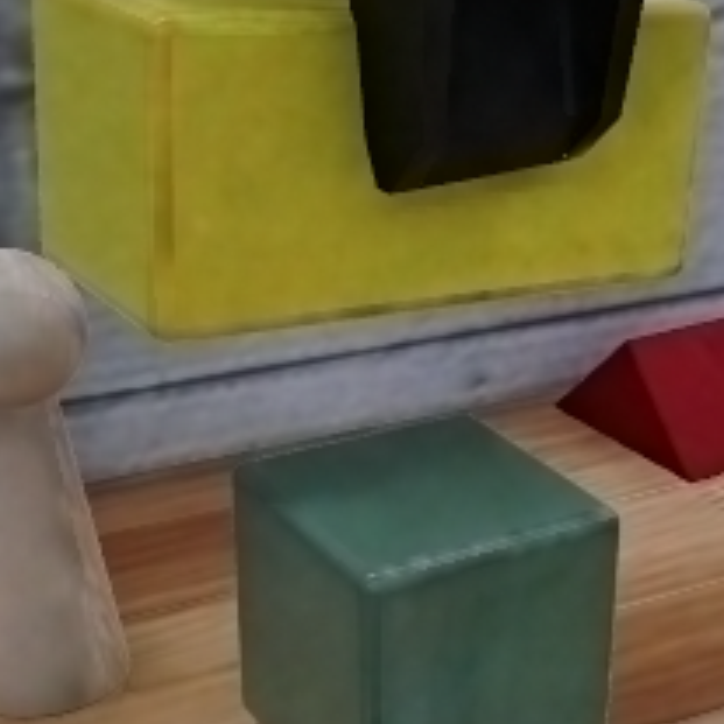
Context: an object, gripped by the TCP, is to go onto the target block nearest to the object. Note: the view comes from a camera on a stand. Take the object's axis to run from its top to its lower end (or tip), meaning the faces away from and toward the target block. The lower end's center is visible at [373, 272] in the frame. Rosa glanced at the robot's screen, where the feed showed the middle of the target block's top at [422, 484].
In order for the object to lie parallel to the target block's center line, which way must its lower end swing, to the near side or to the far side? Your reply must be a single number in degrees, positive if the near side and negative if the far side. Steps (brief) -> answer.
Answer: Lower end at [373, 272]
10 mm back along its center line: [377, 176]
If it were straight, that would be at [373, 176]
The difference has a component of 1.0 px to the far side
At about 2.74 px/mm, that's 1.0 / 2.74 = 0.4 mm
Its top leans asin(0.4 / 10) = 2° that way, so its lower end points to the near side
=> -2

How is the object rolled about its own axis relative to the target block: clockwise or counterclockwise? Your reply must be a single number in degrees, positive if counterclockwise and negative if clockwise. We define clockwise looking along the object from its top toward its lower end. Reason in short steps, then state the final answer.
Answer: Across its lower end, its midline runs from [93, 304] to [607, 245]
Matched to the target block, that would run from [90, 301] to [611, 247]
So it's rolled about 1° counterclockwise
=> 1

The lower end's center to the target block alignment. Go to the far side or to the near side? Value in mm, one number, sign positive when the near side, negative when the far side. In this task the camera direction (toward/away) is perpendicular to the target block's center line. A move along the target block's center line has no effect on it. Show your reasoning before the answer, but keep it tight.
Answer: Lower end at [373, 272], target block at [422, 484]
Gap along the axis ≈ 14.9 mm
Pushed straight on, it lands at [374, 406]
Its miss has a component of 77.6 px to the far side
Scale that way ≈ 4.01 px/mm
Offset = 77.6 / 4.01 = 19.4 mm
=> 19.4

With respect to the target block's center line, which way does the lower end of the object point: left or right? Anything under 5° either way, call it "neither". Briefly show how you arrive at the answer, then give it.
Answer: Lower end at [373, 272]
10 mm back along its center line: [377, 176]
If it were straight, that would be at [373, 176]
The difference has a component of 4.3 px right
At about 10.01 px/mm, that's 4.3 / 10.01 = 0.4 mm
Its top leans asin(0.4 / 10) = 2° that way, so its lower end points left
=> neither

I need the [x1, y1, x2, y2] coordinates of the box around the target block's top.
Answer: [223, 405, 629, 581]

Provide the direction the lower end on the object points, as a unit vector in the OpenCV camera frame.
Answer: [-0.08, 0.91, 0.41]

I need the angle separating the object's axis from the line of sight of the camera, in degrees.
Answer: 74
